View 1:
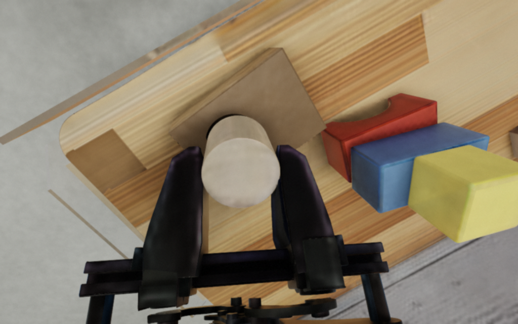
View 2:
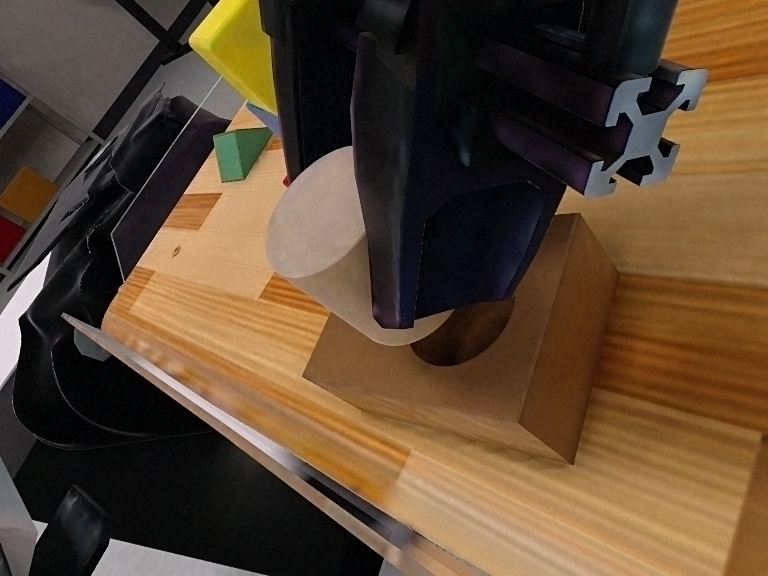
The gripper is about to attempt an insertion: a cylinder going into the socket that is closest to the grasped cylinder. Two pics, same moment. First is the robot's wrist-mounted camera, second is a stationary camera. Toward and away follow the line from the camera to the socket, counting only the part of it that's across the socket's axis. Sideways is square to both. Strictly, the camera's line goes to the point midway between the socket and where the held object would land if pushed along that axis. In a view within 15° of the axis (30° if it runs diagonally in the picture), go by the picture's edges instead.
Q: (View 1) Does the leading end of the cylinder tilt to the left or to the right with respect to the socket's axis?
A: right

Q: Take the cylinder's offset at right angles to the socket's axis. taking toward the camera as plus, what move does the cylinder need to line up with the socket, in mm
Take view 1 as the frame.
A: -3 mm

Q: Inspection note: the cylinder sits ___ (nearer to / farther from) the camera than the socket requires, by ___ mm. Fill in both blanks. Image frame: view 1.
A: Nearer to, 3 mm

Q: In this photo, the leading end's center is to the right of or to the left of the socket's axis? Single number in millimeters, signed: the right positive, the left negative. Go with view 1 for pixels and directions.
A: 1

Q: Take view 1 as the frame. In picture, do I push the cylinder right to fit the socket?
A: No
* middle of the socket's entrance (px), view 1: (234, 141)
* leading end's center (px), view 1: (238, 145)
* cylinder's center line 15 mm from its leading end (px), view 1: (239, 158)
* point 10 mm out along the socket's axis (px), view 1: (236, 148)
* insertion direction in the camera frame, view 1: [-0.21, -0.40, 0.89]
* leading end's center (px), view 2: (409, 286)
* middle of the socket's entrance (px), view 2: (457, 308)
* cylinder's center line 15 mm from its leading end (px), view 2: (369, 250)
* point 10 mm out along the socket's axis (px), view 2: (434, 287)
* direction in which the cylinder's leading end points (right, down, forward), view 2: [0.56, 0.46, 0.69]
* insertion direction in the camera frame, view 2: [0.61, 0.50, 0.62]
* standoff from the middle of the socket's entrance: 15 mm
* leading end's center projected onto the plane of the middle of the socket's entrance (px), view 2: (447, 318)
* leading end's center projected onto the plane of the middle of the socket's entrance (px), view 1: (234, 135)
